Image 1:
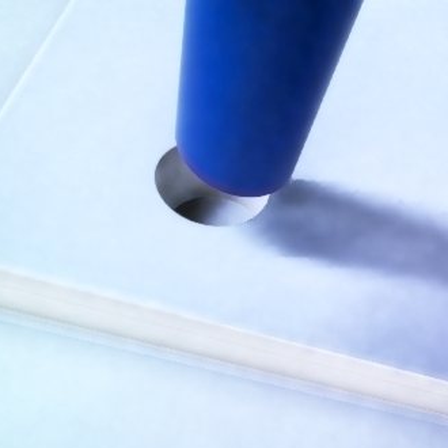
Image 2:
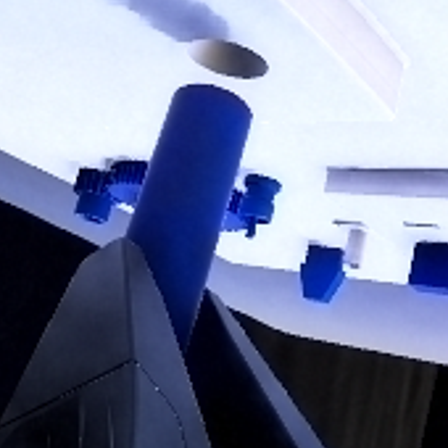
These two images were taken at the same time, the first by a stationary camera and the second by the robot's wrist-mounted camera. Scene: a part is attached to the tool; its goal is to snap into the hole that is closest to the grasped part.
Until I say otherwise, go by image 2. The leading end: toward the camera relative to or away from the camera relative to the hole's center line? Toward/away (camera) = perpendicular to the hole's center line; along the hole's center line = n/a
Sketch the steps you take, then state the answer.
Image 2: leading end at (212, 106), hole at (227, 60)
Image 1: leading end at (237, 146), hole at (213, 181)
Let g be the gap along the axis, d the offset away from image 2's camera, and s the offset to the right in image 2
s ≈ -0.4 mm
In image 2 it looks 9.2 mm out along the axis: 0.91 g + 0.41 d = 9.2
In image 1 it looks 3.2 mm across the axis (right is positive): -0.51 d - 0.86 s = 3.2
Solving: g = 12.6 mm, d = -5.6 mm
So: toward
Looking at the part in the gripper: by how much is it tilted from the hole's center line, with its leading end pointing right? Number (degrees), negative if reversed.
2
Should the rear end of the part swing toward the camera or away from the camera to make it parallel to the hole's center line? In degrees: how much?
away, 11°
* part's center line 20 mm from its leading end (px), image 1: (265, 33)
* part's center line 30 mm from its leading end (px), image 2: (168, 249)
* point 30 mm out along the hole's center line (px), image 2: (190, 199)
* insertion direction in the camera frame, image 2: [0.27, -0.95, 0.18]
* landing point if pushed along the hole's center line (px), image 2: (228, 48)
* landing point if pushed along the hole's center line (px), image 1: (236, 206)
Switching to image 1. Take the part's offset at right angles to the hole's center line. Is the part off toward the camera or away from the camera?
toward the camera
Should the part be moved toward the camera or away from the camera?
away from the camera
